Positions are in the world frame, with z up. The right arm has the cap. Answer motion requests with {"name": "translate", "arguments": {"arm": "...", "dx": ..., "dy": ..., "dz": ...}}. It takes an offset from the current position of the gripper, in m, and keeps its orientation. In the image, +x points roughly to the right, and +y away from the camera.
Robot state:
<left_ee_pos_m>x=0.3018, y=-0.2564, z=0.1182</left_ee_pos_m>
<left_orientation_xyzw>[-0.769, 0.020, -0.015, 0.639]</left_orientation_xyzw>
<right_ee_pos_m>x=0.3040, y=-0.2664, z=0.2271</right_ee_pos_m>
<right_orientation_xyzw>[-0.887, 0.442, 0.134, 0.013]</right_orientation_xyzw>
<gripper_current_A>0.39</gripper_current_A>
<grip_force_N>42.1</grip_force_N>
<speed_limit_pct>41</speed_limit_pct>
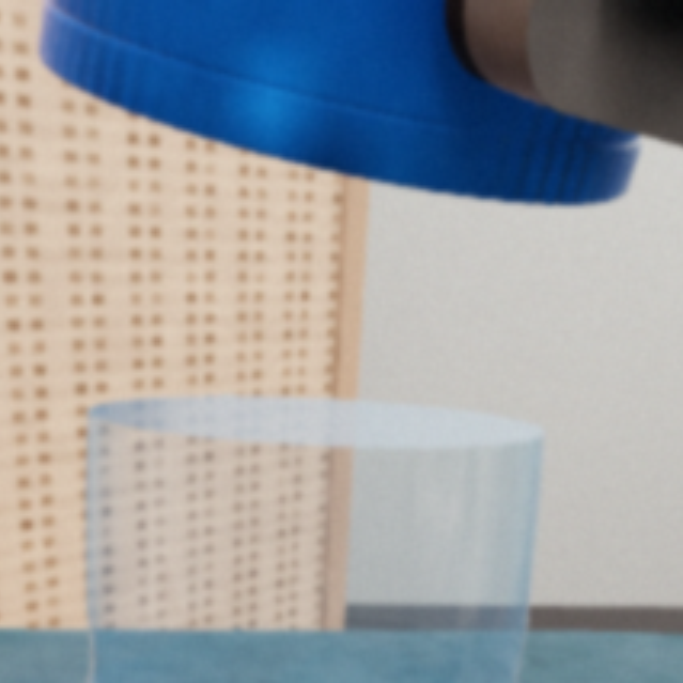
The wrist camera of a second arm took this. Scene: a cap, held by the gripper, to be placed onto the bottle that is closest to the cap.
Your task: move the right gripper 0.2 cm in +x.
{"name": "translate", "arguments": {"arm": "right", "dx": 0.0020, "dy": 0.0000, "dz": 0.0000}}
